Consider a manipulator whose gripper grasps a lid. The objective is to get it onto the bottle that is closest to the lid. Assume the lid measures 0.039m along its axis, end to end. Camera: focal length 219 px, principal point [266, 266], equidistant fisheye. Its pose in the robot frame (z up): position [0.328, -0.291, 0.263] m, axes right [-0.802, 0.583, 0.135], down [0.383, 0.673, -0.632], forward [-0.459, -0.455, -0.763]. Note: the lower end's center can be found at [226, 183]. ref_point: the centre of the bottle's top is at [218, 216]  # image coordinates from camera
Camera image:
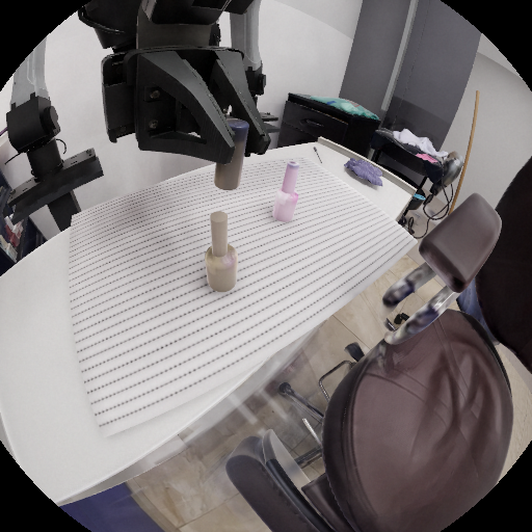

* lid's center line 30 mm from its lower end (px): [233, 137]
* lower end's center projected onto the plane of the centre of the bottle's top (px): [226, 217]
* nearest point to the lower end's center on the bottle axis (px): [218, 182]
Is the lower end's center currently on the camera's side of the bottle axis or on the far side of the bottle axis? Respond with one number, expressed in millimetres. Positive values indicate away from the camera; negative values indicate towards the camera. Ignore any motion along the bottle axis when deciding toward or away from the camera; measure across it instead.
-1
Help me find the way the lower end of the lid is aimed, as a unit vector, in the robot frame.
[0.01, -0.12, -0.99]
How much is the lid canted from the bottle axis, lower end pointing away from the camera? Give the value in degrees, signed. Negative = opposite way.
+6
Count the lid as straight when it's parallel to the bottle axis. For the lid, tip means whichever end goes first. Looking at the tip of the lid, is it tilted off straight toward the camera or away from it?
Away
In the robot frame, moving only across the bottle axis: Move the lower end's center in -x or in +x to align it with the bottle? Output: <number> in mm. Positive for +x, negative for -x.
+4
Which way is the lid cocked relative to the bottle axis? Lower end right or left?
left
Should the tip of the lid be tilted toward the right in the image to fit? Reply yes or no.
yes
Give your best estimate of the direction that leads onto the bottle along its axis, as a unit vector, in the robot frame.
[0.00, 0.00, -1.00]
